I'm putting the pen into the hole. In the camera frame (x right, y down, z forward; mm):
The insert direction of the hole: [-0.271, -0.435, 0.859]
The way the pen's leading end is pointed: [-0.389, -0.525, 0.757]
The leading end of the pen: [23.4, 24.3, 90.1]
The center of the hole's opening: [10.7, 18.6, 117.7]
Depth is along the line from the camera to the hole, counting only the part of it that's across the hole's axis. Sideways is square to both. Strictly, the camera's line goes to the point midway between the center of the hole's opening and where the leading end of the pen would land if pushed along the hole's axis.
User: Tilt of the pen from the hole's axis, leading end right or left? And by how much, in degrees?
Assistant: left, 3°
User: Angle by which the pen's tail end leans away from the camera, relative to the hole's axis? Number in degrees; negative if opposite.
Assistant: 10
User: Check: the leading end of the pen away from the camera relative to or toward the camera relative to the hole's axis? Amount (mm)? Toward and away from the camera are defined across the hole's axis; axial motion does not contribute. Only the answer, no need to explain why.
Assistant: toward, 3.9 mm
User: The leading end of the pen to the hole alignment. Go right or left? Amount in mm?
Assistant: left, 7.9 mm
